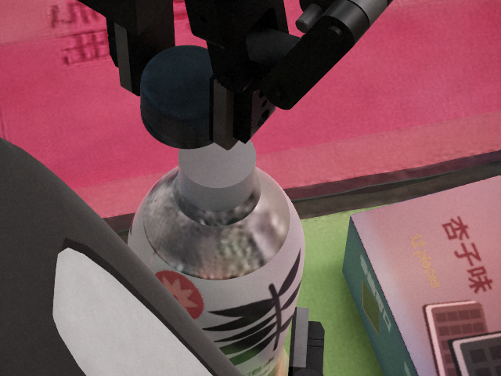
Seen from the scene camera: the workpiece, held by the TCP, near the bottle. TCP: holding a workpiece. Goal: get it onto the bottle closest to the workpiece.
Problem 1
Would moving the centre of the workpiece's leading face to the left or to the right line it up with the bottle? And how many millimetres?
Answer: 10 mm right
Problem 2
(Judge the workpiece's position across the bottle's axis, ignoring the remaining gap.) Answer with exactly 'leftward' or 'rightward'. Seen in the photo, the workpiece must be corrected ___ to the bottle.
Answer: rightward
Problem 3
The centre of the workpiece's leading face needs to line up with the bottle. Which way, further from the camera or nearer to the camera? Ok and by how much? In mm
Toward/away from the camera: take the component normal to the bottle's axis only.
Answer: 3 mm nearer
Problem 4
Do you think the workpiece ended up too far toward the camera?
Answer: No
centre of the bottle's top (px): (217, 155)
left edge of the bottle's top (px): (177, 156)
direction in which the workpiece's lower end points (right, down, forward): [-0.02, 0.55, 0.84]
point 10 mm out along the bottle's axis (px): (217, 138)
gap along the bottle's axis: 22 mm
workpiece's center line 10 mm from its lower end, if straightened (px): (187, 93)
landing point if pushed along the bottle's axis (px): (188, 148)
